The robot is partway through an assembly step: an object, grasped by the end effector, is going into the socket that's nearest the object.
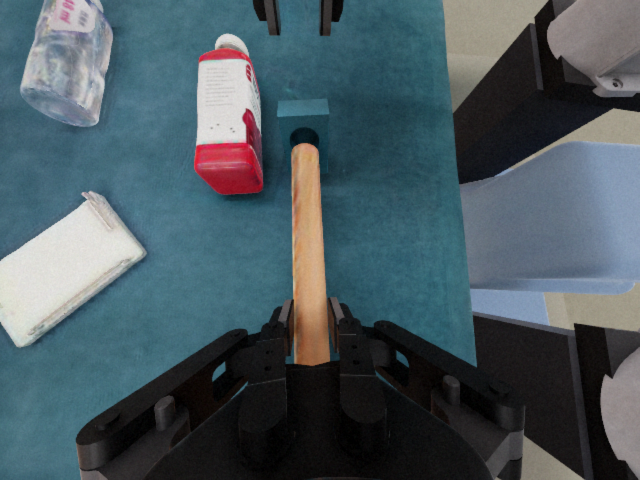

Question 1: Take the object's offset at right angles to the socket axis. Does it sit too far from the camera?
Yes.
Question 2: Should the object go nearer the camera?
Yes
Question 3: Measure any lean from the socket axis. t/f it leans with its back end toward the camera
false
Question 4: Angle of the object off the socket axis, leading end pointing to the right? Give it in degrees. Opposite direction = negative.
0
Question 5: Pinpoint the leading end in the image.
[304, 152]
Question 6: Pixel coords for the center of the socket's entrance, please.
[304, 141]
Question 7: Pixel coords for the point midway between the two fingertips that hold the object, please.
[311, 314]
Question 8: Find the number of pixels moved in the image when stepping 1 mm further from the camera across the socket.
0.9
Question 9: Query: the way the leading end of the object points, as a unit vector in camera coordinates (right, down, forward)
[-0.05, -0.96, 0.27]
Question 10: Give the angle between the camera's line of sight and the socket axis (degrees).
36°
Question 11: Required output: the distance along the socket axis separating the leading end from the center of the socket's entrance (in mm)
13 mm
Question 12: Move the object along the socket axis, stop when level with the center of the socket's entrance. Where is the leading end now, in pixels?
[304, 143]
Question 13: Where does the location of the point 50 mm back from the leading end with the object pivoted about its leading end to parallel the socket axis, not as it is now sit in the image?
[306, 192]
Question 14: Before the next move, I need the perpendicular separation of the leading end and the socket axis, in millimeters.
2 mm
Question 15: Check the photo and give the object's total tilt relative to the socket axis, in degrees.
12°
